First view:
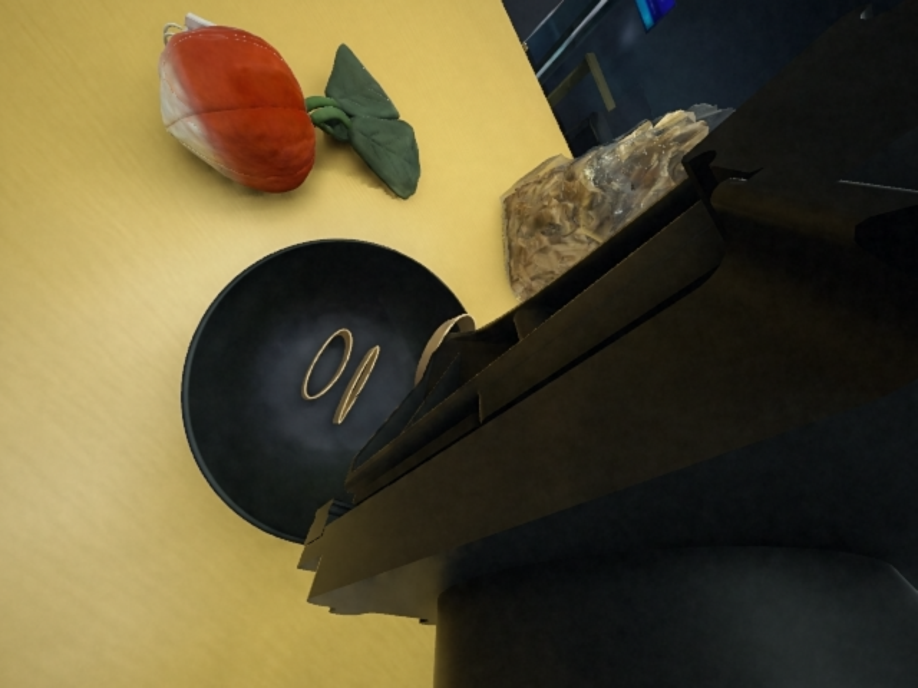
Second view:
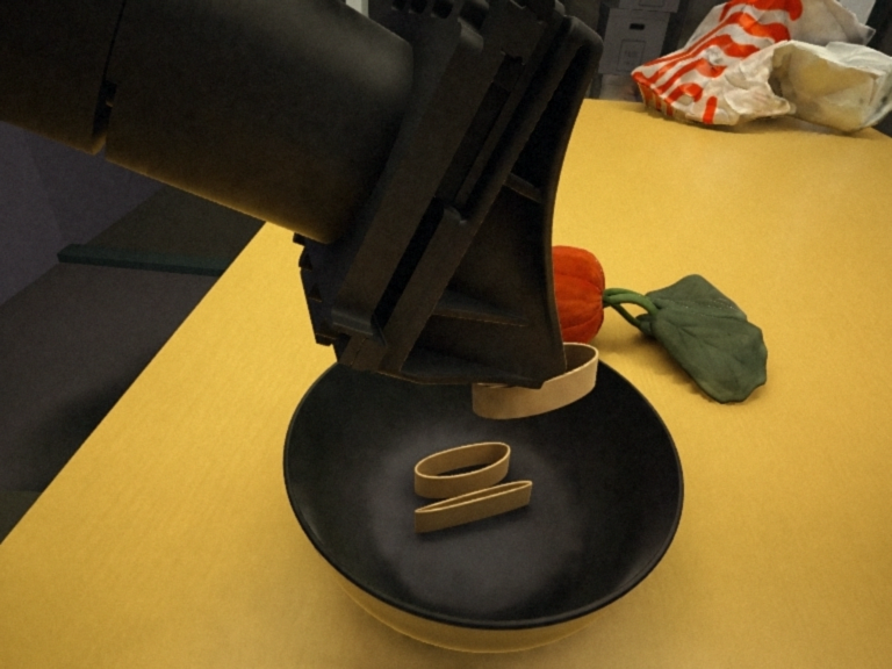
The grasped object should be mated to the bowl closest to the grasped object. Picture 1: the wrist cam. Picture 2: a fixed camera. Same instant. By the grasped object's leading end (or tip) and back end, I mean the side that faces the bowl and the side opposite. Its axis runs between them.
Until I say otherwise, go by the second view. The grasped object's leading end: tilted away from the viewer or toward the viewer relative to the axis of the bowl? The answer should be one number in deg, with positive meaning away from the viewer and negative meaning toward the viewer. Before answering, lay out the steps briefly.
Leading end at (534, 395)
10 mm back along its center line: (535, 375)
If it were straight, that would be at (538, 376)
The difference has a component of 0.1 px away from the viewer
At about 1.61 px/mm, that's 0.1 / 1.61 = 0.1 mm
Its back end leans asin(0.1 / 10) = 1° that way, so its leading end points toward the viewer
Final answer: -1

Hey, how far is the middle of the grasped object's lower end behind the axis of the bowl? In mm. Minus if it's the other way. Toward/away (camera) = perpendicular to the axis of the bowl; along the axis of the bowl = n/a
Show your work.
The second view: leading end at (534, 395), bowl at (483, 431)
The first view: leading end at (439, 359), bowl at (385, 375)
Let g be the gap along the axis, d the offset away from the second view's camera, and s the offset to the right in the second view
s ≈ 18.8 mm
In the second view it looks 16.8 mm out along the axis: 0.71 g + 0.7 d - 0.04 s = 16.8
In the first view it looks -1.4 mm across the axis (down is positive): -0.94 d - 0.33 s = -1.4
Solving: g = 29.8 mm, d = -5.1 mm
Final answer: -5.1
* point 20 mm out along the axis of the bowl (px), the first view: (400, 372)
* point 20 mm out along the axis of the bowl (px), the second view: (487, 397)
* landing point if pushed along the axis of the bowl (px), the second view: (524, 447)
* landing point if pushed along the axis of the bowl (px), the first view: (413, 366)
